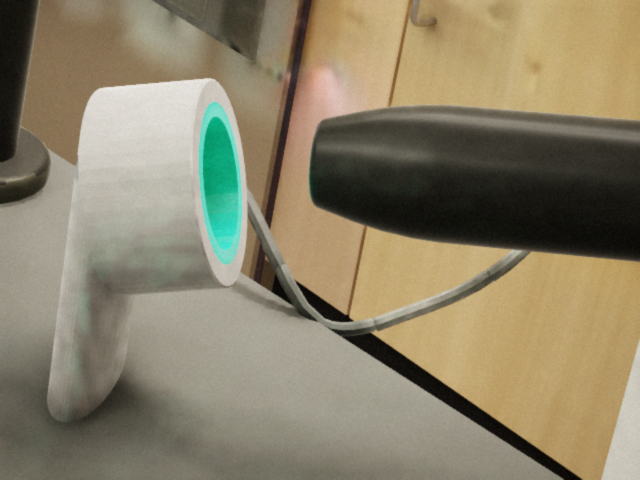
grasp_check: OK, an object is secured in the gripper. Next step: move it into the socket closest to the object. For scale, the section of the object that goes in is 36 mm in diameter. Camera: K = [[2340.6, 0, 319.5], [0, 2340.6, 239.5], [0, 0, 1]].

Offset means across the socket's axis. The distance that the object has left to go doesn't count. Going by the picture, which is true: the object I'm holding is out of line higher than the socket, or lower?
higher

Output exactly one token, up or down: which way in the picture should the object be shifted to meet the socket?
down

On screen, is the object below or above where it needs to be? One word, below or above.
above

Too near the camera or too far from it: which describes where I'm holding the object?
Too far from it.

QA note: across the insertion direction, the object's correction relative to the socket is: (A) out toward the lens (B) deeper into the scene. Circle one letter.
A

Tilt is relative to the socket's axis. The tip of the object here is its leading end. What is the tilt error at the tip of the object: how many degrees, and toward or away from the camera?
3° toward the camera

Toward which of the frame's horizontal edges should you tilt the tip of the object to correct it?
Toward the bottom edge
